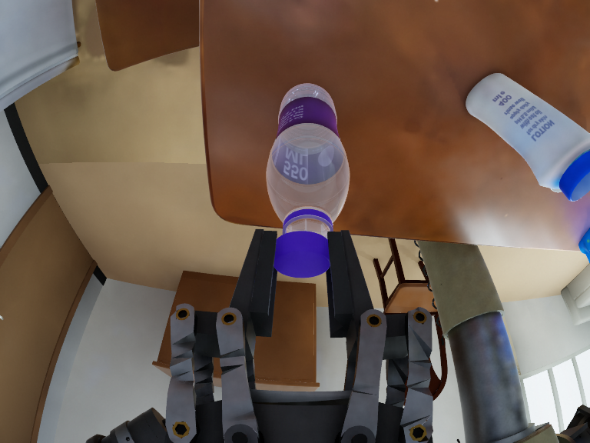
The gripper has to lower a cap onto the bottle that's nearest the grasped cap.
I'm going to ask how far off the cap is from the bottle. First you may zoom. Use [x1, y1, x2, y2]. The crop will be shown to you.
[250, 190, 370, 310]
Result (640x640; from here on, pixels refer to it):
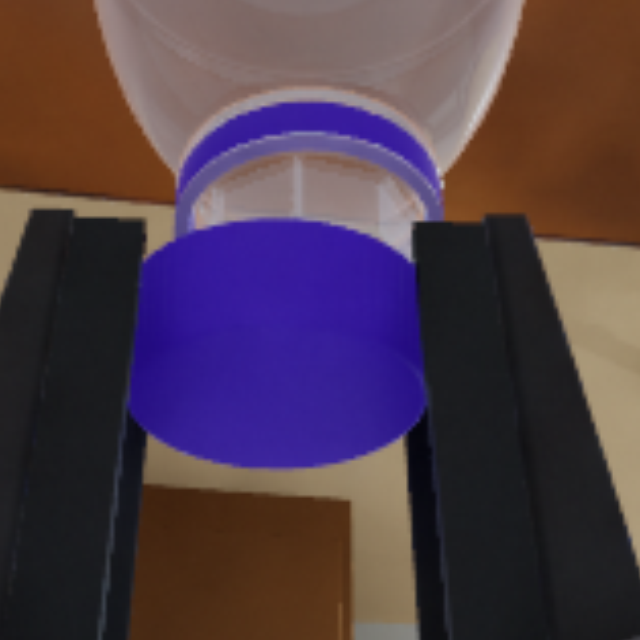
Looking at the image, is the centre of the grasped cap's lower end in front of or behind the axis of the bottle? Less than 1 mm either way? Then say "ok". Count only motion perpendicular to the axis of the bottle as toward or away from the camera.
In front
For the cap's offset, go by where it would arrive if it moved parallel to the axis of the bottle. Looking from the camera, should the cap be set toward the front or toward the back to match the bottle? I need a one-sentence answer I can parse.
It should be set toward the back.
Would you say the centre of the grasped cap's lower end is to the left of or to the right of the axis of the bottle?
Left
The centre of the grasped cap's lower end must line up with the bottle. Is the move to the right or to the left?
Right
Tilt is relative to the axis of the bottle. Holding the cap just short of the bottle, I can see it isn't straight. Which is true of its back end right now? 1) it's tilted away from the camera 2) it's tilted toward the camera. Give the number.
1
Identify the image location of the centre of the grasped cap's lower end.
[277, 307]
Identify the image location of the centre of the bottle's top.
[308, 296]
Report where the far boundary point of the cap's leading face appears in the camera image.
[277, 384]
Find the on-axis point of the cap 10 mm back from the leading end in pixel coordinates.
[276, 389]
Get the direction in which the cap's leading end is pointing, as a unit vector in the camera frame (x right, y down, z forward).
[0.02, -0.78, 0.62]
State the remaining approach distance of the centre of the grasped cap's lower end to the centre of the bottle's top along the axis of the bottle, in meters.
0.005 m
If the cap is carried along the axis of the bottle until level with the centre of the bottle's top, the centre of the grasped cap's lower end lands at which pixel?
[278, 274]
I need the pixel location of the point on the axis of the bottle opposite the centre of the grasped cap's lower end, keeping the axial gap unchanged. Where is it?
[308, 329]
